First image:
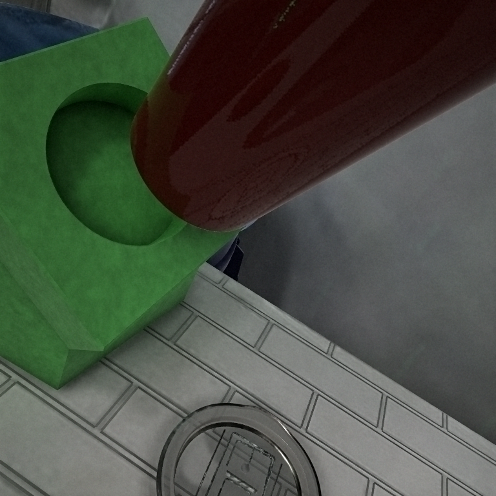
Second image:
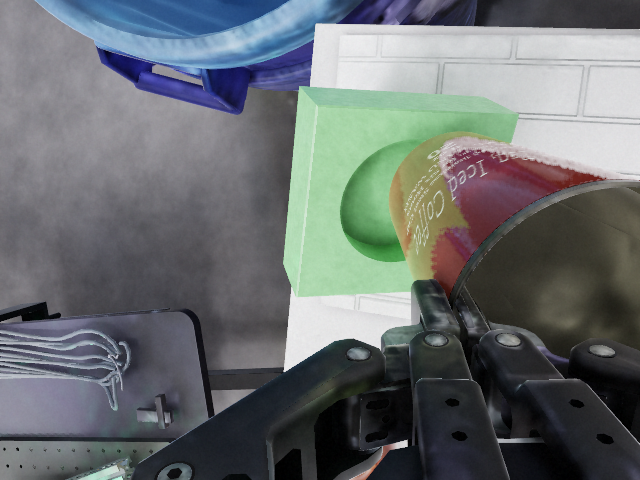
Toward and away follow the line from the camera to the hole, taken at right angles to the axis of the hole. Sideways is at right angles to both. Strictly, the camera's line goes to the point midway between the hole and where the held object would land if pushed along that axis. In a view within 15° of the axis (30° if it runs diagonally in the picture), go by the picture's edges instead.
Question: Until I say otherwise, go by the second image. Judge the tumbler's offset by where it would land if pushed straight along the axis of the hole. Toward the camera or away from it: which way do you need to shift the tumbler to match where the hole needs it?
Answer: Toward

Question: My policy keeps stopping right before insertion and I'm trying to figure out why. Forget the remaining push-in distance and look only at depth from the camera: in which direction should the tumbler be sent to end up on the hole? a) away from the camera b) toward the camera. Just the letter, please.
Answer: b

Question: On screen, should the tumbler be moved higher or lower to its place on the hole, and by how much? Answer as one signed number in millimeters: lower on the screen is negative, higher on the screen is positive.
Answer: -21.2 mm

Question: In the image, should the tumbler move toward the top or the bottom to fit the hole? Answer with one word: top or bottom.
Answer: bottom

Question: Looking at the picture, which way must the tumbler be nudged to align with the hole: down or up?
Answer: Down

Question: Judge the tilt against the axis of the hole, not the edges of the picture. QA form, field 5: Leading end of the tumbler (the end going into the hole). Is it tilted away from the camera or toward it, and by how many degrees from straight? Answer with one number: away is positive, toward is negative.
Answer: 14°
